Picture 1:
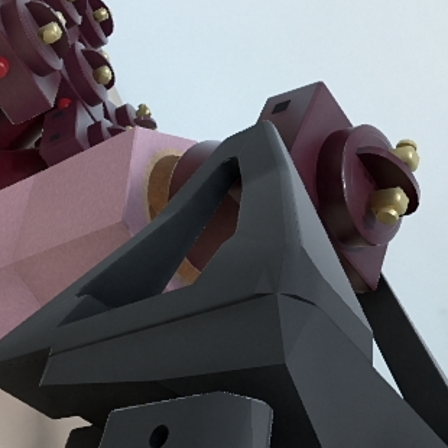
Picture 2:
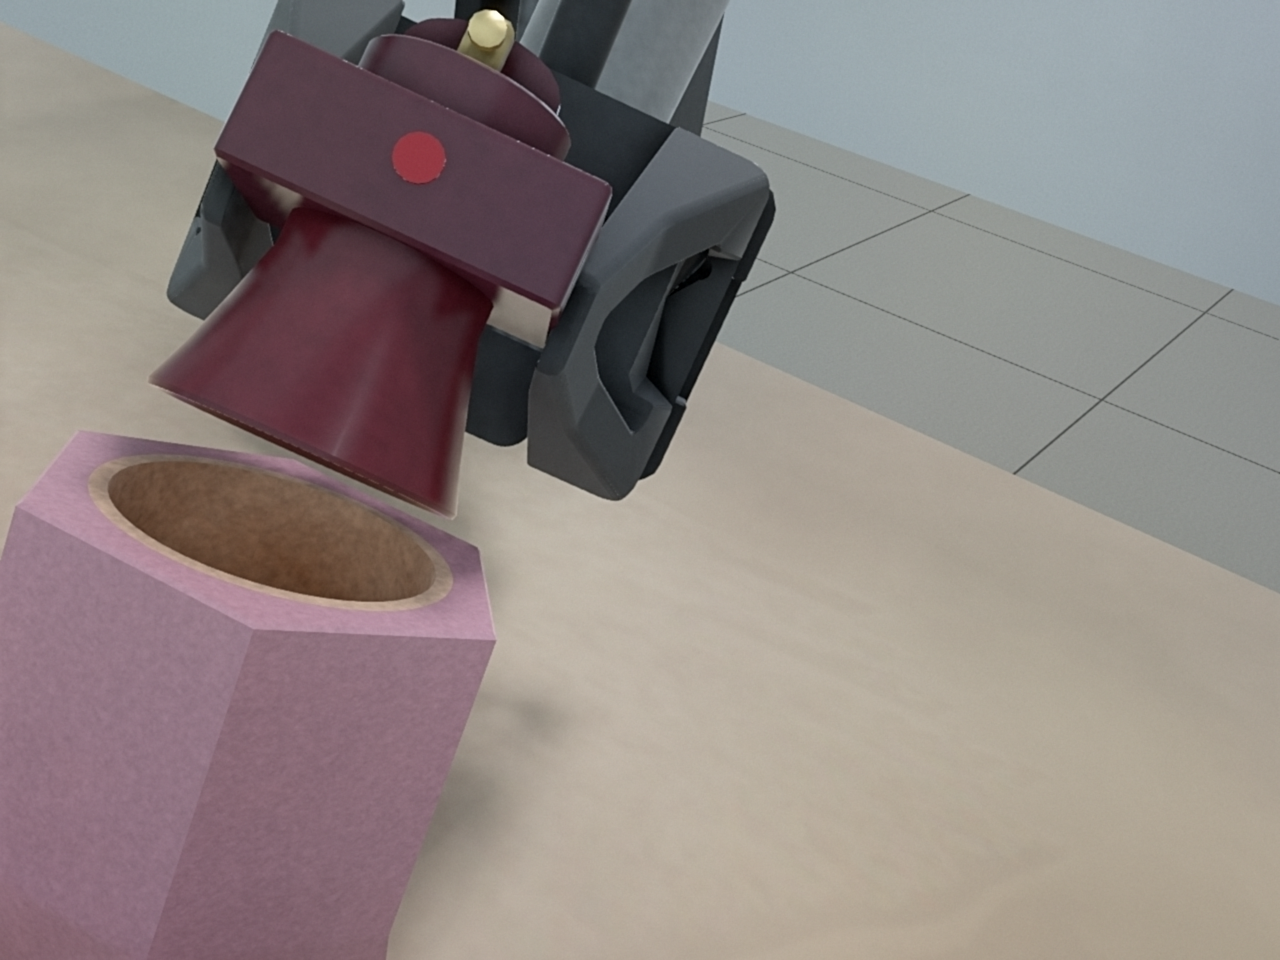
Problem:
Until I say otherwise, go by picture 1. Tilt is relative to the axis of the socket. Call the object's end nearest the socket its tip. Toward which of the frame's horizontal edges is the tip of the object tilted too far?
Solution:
Toward the top edge
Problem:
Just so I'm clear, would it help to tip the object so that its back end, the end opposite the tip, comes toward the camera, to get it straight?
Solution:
No
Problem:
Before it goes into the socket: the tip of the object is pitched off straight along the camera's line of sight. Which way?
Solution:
Away from the lens
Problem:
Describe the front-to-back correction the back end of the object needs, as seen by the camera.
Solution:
Leaning away from the camera
